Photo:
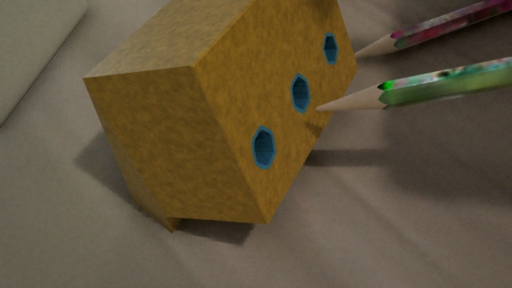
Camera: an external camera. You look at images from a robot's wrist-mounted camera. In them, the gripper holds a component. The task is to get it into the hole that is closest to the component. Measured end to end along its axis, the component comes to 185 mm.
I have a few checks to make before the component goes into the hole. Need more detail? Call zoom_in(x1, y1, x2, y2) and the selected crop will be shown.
zoom_in(230, 10, 420, 200)
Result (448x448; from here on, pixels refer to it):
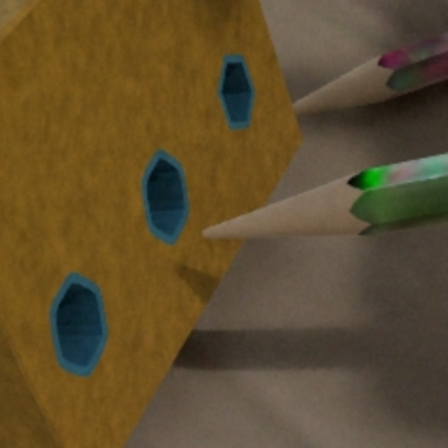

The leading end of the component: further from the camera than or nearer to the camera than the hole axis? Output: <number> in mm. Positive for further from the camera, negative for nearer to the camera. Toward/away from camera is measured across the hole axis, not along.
-3.8

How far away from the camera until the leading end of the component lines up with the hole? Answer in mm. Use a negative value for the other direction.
+3.8

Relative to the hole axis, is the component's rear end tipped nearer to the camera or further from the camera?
Further

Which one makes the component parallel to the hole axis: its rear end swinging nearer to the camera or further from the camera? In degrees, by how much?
Nearer, 11 degrees

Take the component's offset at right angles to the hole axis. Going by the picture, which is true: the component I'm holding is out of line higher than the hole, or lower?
lower

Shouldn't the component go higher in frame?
Yes

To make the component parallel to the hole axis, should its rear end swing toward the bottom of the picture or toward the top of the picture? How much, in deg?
Down, 7 degrees
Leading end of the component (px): (204,234)
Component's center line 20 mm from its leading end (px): (372,202)
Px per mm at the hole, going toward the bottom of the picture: 8.1
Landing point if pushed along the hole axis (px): (152,237)
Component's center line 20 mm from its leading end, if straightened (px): (365,225)
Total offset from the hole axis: 6.1 mm
